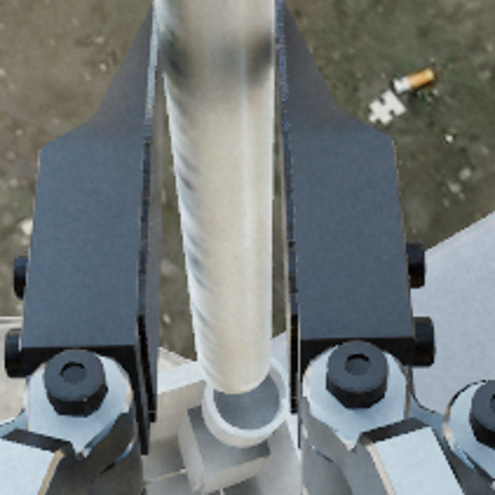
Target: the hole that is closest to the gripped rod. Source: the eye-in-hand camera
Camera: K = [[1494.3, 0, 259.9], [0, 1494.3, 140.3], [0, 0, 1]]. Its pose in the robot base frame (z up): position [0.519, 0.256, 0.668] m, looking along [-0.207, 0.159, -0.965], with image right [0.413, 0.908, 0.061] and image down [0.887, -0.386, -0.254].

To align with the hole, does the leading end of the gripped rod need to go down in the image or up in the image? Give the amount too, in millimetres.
down, 4.8 mm
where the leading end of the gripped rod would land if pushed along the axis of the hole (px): x=230, y=370
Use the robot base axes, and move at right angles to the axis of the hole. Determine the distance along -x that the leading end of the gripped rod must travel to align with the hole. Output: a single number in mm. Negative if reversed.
-6.0
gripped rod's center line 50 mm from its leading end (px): x=229, y=258
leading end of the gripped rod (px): x=234, y=359
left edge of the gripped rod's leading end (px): x=197, y=360
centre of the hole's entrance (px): x=249, y=394
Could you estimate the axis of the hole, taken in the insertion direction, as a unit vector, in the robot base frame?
[0.00, 0.00, -1.00]
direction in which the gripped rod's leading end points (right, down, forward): [0.00, 0.46, 0.89]
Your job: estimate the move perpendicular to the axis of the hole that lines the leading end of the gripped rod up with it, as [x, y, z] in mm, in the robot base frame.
[6.0, 1.7, 0.0]
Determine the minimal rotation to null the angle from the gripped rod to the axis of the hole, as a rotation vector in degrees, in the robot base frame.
[2, 13, 0]
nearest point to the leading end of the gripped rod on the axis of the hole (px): x=255, y=384
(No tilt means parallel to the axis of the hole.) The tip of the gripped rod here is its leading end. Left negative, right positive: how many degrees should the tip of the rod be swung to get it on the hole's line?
-4°
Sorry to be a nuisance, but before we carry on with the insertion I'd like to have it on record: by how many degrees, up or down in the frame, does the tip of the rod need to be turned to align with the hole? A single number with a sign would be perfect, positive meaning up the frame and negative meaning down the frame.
+13°
